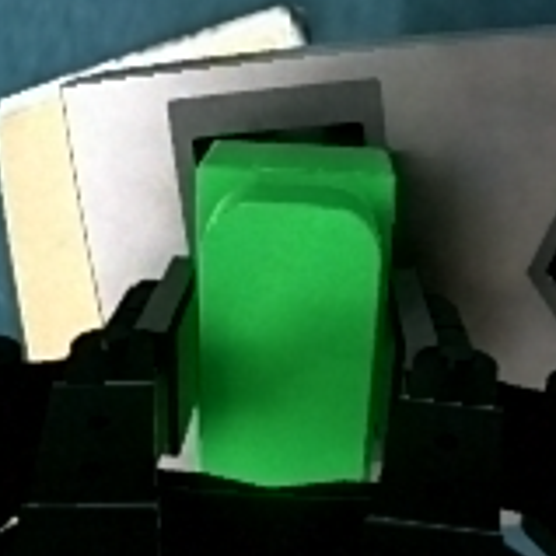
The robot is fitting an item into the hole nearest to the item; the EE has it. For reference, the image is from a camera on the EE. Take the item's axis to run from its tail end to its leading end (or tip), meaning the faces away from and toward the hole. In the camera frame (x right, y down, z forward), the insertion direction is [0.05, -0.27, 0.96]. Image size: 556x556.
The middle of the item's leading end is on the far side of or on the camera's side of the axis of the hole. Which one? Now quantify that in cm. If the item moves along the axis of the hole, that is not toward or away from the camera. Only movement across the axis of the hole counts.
Far side, 0.2 cm

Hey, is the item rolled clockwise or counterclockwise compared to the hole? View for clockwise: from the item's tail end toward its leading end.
Clockwise

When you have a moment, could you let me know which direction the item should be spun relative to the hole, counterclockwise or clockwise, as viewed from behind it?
Counterclockwise

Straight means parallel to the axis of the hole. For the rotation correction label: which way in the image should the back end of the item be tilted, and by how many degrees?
Left, 4°

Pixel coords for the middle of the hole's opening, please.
(295, 291)

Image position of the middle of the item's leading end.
(292, 305)

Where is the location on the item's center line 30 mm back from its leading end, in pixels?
(286, 373)

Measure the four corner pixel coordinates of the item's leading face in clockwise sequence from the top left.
(214, 139), (387, 149), (362, 450), (210, 442)

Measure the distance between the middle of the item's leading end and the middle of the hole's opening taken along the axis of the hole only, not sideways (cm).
0.3 cm

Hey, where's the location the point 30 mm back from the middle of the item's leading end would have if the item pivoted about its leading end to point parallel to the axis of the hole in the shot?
(272, 371)

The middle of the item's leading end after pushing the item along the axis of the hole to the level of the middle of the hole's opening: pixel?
(294, 300)

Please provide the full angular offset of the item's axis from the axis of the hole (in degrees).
4°
